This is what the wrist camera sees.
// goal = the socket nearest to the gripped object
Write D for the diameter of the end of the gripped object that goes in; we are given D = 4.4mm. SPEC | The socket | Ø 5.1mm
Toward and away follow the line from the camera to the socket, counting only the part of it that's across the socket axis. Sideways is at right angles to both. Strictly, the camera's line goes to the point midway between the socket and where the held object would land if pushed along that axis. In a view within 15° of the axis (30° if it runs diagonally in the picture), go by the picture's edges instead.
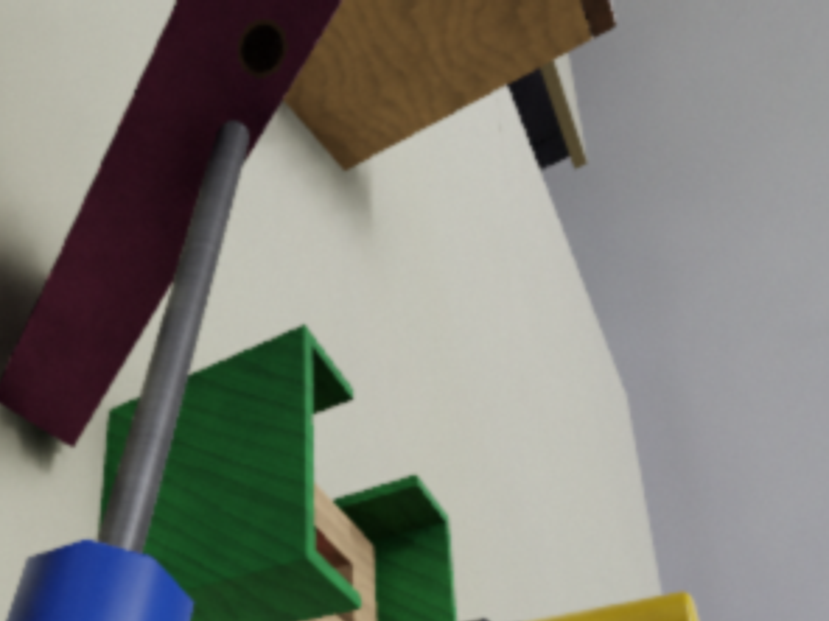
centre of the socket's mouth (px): (261, 48)
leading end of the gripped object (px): (234, 131)
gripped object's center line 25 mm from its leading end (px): (203, 244)
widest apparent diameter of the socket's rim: 48 px
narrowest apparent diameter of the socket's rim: 40 px
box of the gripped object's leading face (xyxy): [218, 114, 250, 147]
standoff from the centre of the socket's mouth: 1.5 mm
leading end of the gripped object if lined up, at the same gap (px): (259, 52)
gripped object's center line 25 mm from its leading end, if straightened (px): (188, 209)
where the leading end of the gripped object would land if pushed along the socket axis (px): (236, 127)

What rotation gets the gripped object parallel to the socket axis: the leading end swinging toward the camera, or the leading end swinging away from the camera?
away

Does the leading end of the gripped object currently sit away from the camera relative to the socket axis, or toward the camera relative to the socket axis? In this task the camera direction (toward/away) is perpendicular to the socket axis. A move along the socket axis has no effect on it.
away

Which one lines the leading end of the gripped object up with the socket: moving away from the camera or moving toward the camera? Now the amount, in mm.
9.0 mm toward
